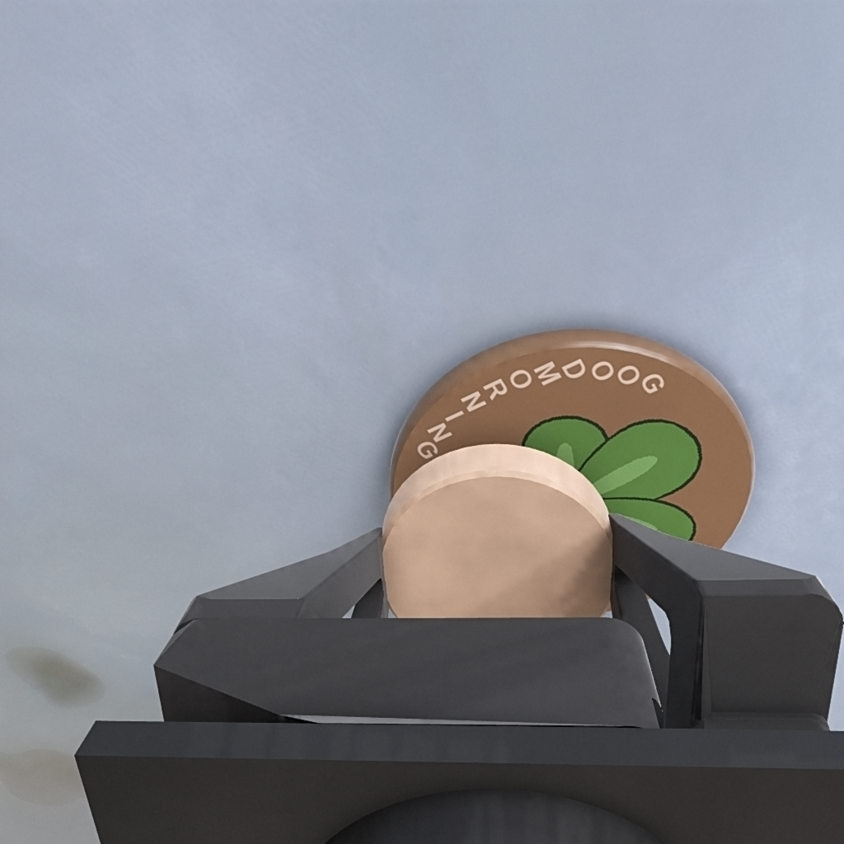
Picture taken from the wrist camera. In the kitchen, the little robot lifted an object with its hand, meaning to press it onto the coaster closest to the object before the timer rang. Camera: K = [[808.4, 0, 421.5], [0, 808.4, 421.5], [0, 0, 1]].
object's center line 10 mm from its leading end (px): (496, 565)
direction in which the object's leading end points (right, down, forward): [0.07, -0.47, 0.88]

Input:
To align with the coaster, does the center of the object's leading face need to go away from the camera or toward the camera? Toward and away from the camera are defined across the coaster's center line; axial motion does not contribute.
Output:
away

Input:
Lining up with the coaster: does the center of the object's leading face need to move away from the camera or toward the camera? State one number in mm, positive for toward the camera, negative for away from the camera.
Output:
-6
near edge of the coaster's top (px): (558, 344)

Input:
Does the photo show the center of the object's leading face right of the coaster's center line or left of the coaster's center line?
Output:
left
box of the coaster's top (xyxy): [391, 344, 753, 618]

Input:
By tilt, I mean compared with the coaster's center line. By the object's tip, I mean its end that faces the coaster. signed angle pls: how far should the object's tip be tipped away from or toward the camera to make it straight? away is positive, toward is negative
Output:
-8°

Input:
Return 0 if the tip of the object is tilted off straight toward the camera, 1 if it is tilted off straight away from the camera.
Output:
1
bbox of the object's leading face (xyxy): [383, 441, 612, 627]
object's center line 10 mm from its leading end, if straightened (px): (497, 569)
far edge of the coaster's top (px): (576, 618)
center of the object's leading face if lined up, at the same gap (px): (577, 551)
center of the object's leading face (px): (496, 540)
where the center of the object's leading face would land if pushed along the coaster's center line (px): (493, 488)
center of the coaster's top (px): (568, 499)

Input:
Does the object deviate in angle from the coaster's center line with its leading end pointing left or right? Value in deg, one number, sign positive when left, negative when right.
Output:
0

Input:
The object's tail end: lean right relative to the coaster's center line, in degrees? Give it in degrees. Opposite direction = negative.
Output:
0
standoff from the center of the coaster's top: 20 mm
